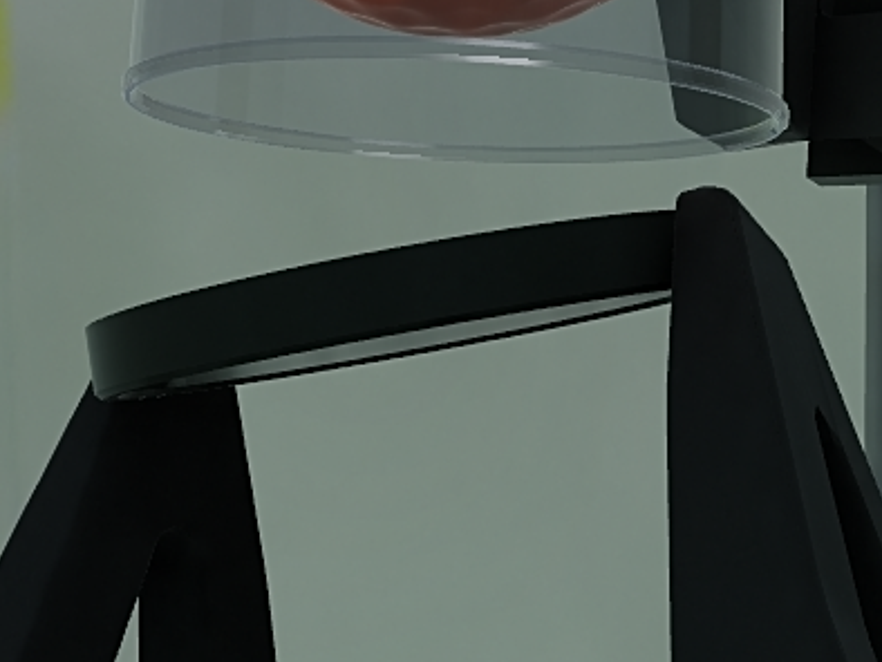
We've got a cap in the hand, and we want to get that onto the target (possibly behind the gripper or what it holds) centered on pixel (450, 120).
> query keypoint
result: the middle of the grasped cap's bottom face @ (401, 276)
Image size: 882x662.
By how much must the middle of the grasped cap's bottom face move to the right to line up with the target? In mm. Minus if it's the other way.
+3
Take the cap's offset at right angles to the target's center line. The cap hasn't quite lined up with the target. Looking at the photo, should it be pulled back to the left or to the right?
It should be pulled back to the right.
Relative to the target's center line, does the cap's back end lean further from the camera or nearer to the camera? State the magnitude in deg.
1° nearer
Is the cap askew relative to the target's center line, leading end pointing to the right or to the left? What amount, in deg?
13° left
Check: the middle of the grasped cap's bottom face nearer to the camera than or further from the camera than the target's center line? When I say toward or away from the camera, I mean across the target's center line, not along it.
further
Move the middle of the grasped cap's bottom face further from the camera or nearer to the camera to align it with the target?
nearer
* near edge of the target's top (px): (457, 59)
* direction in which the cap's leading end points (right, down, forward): [-0.17, -0.96, 0.21]
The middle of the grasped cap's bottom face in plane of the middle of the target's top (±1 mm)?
no
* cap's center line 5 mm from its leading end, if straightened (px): (398, 344)
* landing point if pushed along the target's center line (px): (408, 136)
